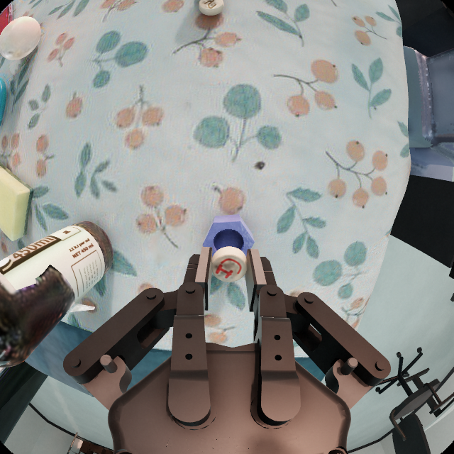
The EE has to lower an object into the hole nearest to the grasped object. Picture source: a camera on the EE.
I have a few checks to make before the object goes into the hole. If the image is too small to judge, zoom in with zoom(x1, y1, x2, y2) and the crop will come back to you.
zoom(170, 190, 270, 290)
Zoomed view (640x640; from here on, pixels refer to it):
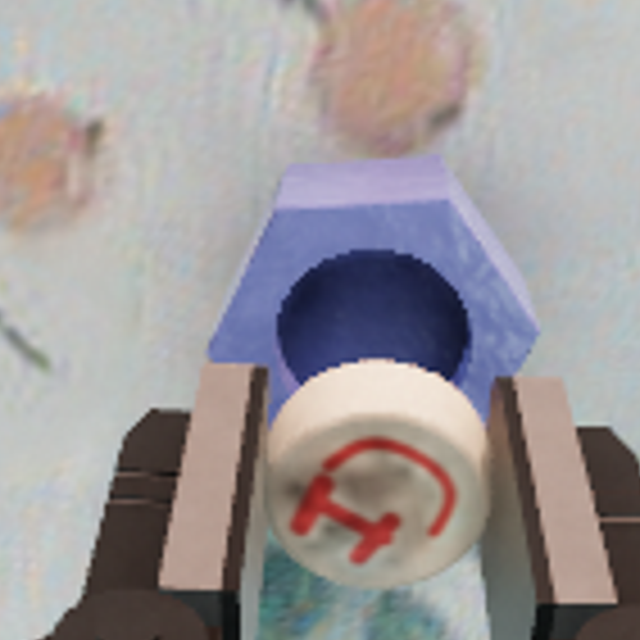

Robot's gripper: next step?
Tilt the object's back end 9° closer to the camera, pivoting on its leading end. Move the object 1 mm left. Then slide it straight in.
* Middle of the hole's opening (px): (372, 344)
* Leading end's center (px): (377, 450)
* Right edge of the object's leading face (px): (486, 450)
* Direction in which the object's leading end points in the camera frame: [0.01, -0.43, 0.90]
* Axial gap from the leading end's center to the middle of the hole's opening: 32 mm
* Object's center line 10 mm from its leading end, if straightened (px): (377, 492)
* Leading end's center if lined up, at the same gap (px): (371, 448)
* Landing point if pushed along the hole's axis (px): (377, 345)
